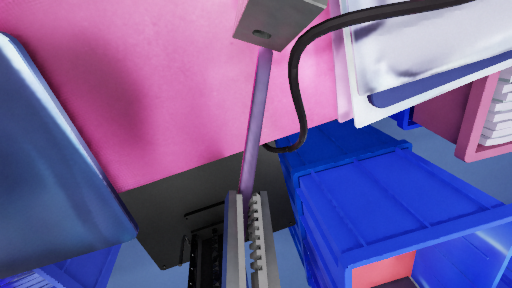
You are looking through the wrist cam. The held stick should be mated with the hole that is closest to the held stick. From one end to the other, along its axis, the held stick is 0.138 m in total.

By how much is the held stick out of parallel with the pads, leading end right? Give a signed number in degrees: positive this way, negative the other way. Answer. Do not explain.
1
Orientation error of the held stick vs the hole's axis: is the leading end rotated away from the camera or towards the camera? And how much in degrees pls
12° towards
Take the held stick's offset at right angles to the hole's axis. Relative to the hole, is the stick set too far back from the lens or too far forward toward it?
Too far back from the lens, 8 mm.
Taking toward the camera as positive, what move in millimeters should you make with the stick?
8 mm
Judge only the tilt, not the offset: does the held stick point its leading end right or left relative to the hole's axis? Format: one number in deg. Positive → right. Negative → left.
-1
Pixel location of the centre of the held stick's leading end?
(266, 48)
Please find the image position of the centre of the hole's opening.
(261, 34)
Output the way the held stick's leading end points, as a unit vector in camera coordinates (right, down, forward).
[0.15, -0.98, -0.14]
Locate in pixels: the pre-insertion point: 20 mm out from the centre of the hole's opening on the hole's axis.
(254, 78)
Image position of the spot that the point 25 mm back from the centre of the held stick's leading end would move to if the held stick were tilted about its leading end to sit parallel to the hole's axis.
(257, 99)
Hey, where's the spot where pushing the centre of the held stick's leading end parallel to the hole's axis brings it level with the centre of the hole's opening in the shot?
(266, 44)
